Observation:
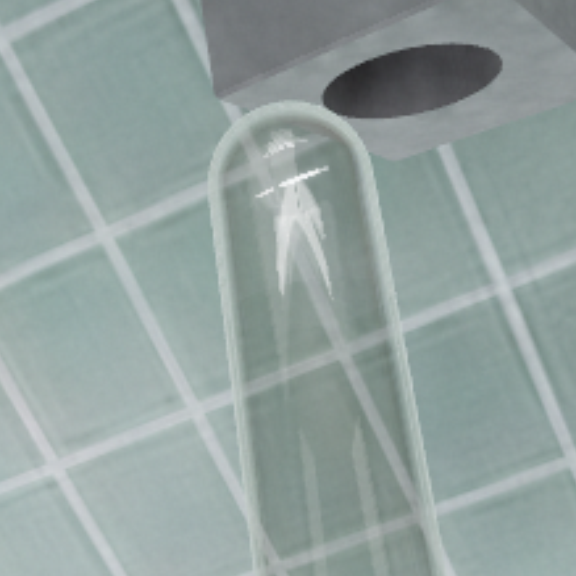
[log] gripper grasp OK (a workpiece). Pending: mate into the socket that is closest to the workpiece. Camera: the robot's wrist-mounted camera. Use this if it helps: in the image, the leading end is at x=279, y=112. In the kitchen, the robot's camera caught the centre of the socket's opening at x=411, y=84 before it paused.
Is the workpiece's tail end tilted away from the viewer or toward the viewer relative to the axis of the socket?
Toward

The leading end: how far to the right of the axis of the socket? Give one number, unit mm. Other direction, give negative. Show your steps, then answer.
Leading end at x=279, y=112, socket at x=411, y=84
Gap along the axis ≈ 0.6 mm
Pushed straight in, it lands at x=279, y=108
Its miss has a component of 134.1 px to the left
Scale that way ≈ 8.55 px/mm
Offset = 134.1 / 8.55 = 15.7 mm
Answer: -15.7

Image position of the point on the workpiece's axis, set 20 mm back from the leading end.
x=304, y=271

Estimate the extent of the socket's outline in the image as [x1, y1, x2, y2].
[321, 43, 502, 118]

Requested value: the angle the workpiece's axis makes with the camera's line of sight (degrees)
61

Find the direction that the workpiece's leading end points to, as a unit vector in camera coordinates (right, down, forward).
[-0.14, -0.94, 0.31]
